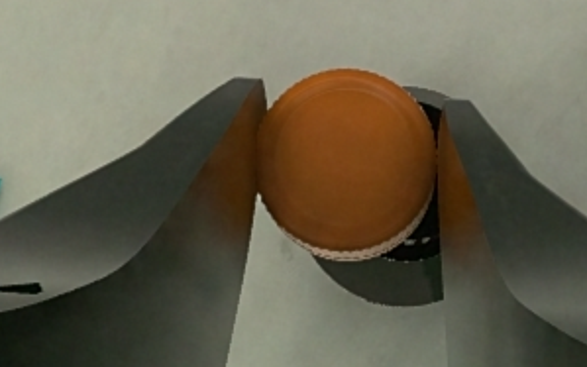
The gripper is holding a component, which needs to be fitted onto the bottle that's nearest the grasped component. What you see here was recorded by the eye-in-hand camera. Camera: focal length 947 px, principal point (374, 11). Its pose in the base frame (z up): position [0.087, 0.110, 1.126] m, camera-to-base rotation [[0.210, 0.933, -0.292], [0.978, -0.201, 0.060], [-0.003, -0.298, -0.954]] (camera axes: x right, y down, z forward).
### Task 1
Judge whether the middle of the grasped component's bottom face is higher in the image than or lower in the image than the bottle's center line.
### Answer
Lower

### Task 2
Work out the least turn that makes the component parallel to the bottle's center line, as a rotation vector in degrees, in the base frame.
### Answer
[0, 0, 0]

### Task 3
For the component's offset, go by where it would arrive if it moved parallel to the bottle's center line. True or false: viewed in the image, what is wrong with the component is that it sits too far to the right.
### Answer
False

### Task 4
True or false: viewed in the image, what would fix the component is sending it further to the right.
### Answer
True
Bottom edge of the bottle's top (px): (409, 240)
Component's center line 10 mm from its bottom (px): (346, 162)
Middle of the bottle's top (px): (409, 168)

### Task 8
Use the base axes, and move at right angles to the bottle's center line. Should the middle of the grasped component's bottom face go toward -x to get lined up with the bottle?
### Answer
No
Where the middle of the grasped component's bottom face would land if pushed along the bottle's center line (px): (348, 173)
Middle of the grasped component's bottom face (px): (348, 171)

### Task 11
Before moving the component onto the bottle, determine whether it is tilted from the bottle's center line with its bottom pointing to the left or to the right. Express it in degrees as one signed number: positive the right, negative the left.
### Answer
0
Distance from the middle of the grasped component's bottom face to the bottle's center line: 10.4 mm
